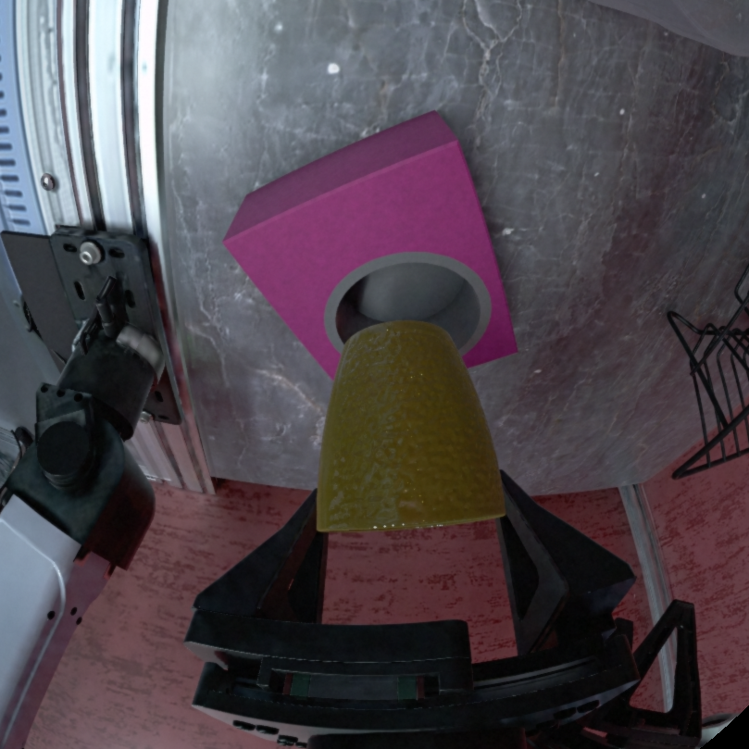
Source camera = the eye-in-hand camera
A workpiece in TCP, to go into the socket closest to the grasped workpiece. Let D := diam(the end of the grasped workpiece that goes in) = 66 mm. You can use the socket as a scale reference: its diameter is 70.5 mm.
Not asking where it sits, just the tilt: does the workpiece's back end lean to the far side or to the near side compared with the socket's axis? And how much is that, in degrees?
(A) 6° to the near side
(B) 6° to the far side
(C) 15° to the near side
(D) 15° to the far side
D

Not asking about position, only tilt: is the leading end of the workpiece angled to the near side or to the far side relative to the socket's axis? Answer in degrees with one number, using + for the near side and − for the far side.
+15

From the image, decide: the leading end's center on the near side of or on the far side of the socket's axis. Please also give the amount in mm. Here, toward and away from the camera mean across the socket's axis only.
Far side, 0.6 mm
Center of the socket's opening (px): (408, 322)
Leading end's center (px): (397, 347)
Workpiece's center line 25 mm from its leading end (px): (402, 399)
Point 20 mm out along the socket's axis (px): (413, 353)
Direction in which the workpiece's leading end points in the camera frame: [-0.02, -0.82, 0.57]
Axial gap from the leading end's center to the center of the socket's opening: 14.9 mm
